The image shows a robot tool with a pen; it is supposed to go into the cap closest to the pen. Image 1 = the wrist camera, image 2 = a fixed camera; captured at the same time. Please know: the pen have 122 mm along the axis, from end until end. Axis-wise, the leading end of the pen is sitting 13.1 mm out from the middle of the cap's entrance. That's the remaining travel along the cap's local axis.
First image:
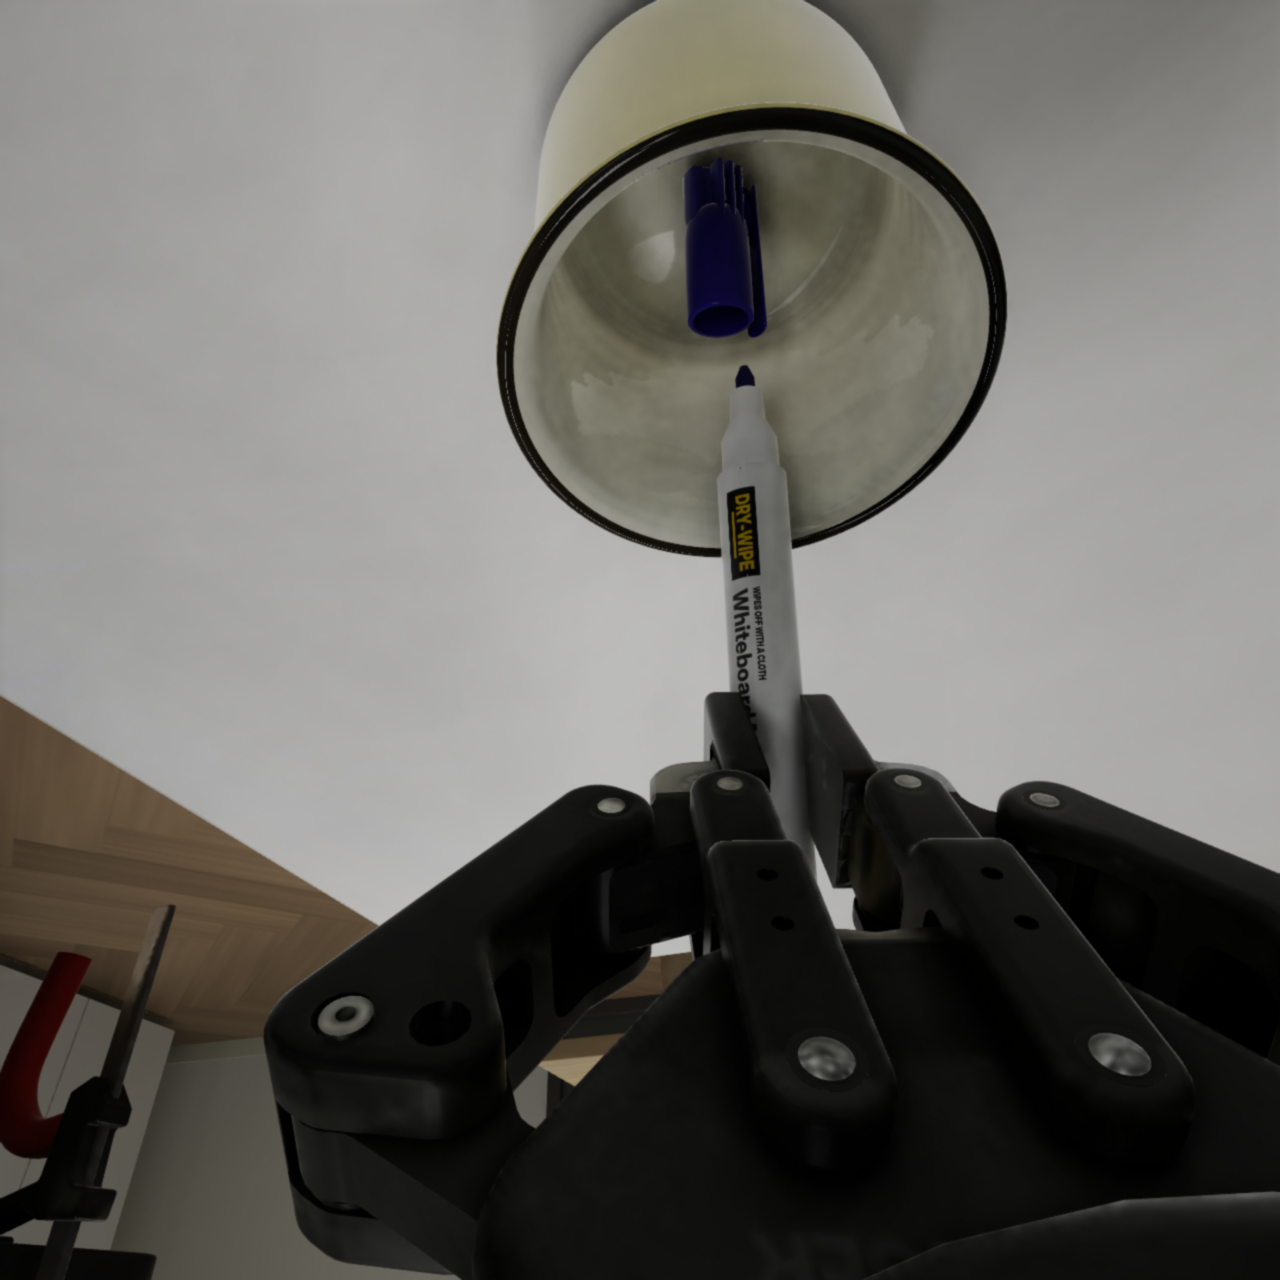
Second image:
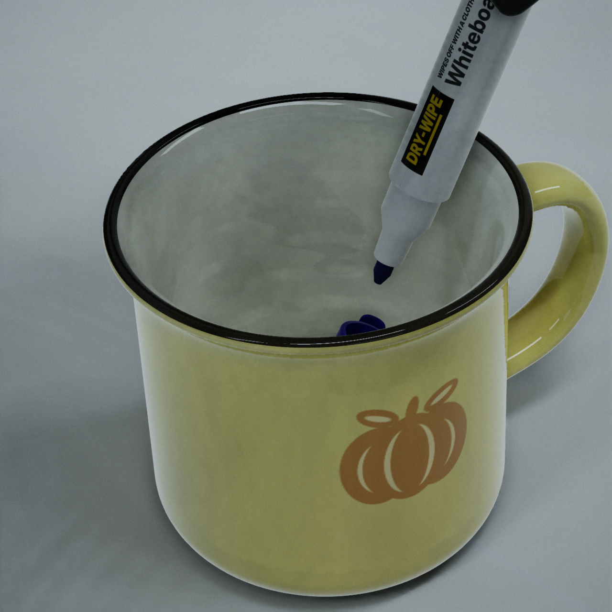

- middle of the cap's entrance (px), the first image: [720, 320]
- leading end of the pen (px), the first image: [743, 365]
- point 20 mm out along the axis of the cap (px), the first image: [724, 400]
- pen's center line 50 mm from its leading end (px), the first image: [757, 569]
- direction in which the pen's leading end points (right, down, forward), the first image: [-0.02, -0.96, 0.28]
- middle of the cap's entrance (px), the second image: [370, 339]
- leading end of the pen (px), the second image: [377, 283]
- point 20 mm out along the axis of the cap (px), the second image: [407, 273]
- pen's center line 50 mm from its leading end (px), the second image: [453, 104]
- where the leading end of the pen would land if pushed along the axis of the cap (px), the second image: [353, 326]
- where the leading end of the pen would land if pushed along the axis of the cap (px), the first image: [740, 313]

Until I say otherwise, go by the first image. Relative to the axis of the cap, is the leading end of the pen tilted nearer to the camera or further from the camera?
further

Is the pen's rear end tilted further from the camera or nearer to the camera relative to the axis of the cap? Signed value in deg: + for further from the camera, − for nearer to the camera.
-7

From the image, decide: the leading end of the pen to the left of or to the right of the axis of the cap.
right

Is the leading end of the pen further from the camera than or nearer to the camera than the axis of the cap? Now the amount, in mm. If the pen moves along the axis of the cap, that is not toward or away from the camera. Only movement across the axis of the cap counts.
nearer, 2 mm

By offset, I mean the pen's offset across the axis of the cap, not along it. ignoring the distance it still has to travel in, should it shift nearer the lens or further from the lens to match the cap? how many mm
further from the lens, 2 mm

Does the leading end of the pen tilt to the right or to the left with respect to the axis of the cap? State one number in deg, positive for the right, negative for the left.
0
